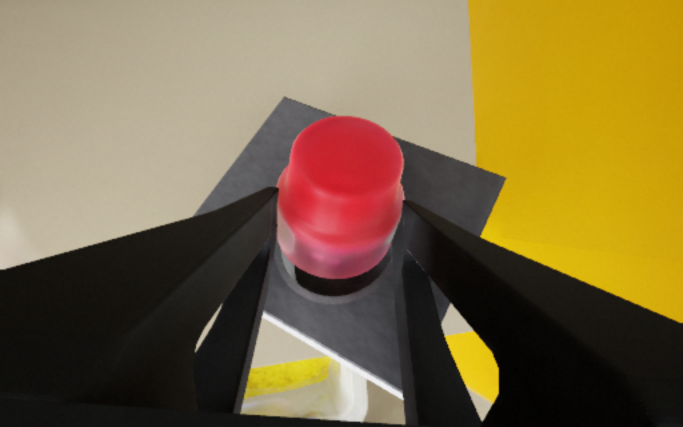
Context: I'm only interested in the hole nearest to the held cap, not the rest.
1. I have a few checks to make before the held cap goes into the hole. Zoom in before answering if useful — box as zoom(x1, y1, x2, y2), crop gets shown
zoom(220, 90, 440, 310)
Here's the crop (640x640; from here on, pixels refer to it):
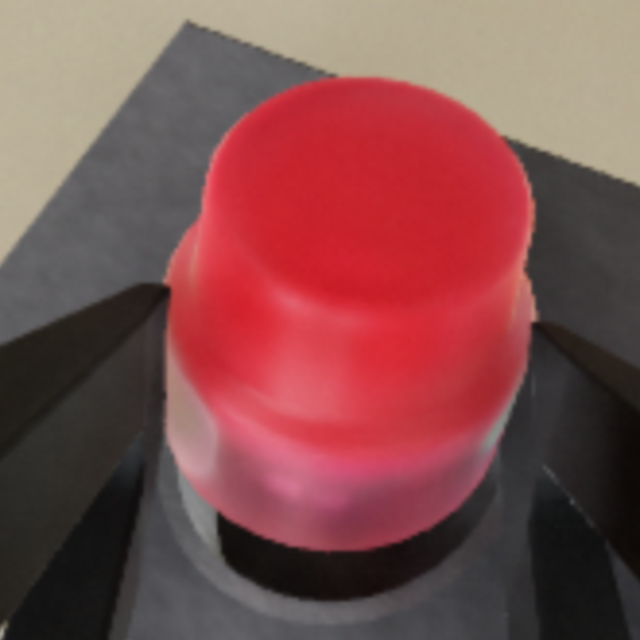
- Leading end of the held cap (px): x=333, y=398
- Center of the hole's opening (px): x=340, y=433
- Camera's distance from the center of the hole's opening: 12.3 cm
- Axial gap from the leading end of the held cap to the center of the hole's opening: 7.4 mm
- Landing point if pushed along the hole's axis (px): x=342, y=428
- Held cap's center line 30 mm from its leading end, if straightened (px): x=280, y=236

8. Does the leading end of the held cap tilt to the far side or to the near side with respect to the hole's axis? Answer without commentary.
Near side

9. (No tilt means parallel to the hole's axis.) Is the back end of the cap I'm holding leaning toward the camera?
No.

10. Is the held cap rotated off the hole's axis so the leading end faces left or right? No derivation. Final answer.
Left

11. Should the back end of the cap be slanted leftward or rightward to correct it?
It should be slanted leftward.

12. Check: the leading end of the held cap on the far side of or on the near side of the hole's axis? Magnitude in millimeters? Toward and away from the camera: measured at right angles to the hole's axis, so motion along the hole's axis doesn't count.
Far side, 0.5 mm
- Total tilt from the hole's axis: 18°
